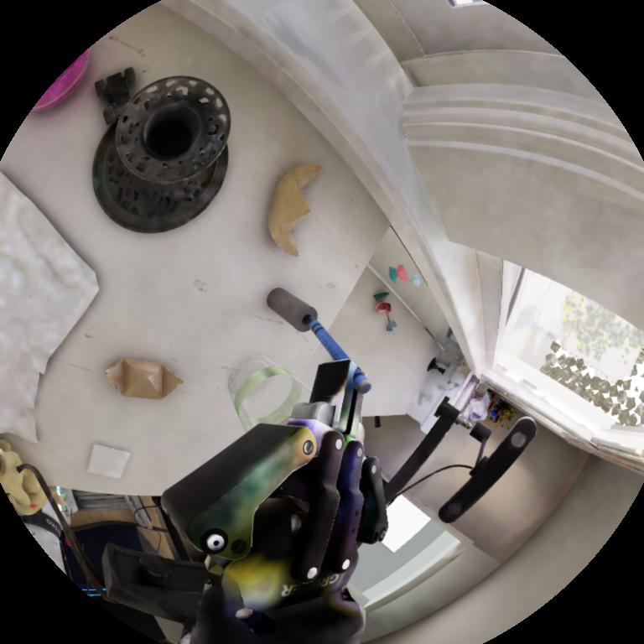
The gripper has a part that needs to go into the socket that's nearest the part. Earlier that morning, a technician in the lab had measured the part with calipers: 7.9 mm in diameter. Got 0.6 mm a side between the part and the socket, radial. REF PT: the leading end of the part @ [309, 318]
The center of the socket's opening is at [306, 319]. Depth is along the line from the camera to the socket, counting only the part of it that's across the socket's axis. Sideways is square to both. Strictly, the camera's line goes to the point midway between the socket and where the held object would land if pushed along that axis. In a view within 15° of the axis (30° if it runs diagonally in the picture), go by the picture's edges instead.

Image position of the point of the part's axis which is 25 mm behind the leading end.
[321, 333]
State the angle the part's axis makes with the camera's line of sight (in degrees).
32
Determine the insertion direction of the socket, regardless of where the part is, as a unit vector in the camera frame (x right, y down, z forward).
[-0.62, -0.41, 0.67]
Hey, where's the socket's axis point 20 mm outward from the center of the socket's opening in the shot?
[323, 331]
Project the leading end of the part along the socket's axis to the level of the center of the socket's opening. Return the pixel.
[306, 316]
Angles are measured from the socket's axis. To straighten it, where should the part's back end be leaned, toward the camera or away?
It should be leaned away from the camera.
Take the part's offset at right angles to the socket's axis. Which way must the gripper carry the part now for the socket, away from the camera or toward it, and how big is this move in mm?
Away from the camera, 2.5 mm.
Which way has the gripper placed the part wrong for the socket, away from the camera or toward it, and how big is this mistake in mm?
Toward the camera, 2.5 mm.
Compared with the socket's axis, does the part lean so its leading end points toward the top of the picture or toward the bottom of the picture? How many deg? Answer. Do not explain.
9° up
